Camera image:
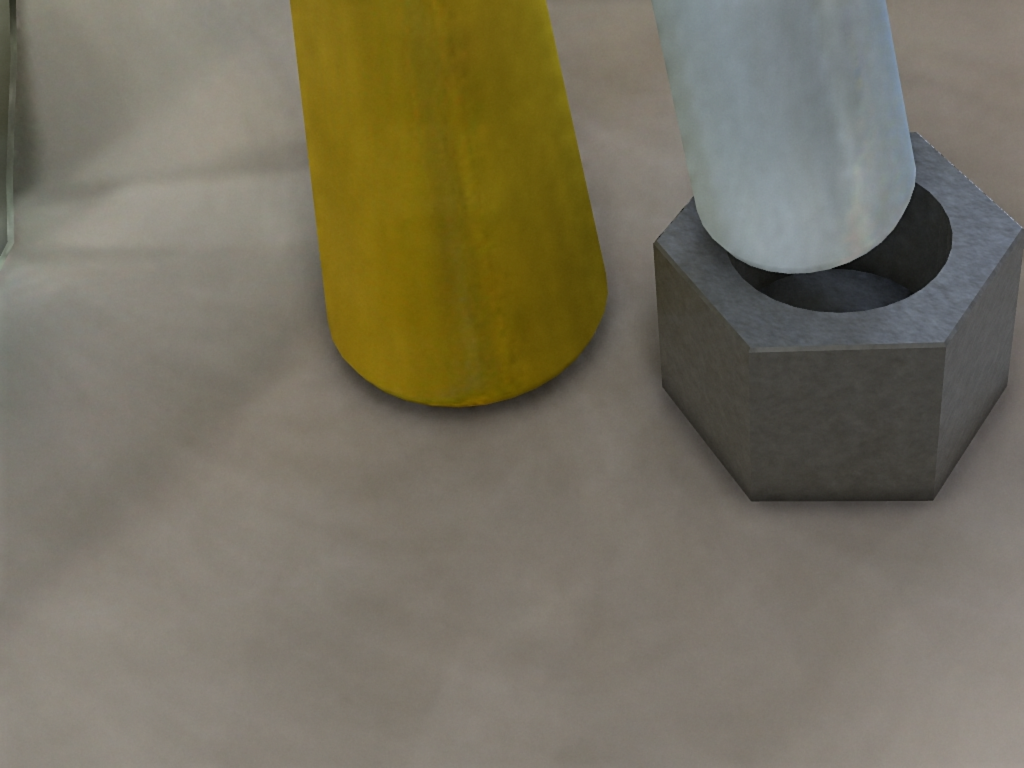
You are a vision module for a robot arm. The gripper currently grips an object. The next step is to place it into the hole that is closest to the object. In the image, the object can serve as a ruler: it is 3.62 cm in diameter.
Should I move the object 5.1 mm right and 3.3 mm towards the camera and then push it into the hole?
No. Swing the object's top 8° right and 6° away from the camera, pivoting on its lower end. Then make that move, and push it straight in.
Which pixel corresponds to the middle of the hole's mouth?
(837, 234)
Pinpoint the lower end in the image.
(807, 197)
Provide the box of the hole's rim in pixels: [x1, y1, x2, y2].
[724, 162, 952, 312]
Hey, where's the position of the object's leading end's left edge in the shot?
(704, 206)
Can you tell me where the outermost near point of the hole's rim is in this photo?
(836, 312)
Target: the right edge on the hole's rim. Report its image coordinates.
(952, 235)
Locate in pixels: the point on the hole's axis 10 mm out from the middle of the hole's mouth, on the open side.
(838, 188)
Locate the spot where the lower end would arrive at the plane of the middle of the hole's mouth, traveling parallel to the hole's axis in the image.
(806, 221)
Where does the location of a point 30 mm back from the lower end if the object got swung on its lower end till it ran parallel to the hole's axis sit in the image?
(808, 50)
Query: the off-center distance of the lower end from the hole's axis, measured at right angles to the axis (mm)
6.1 mm
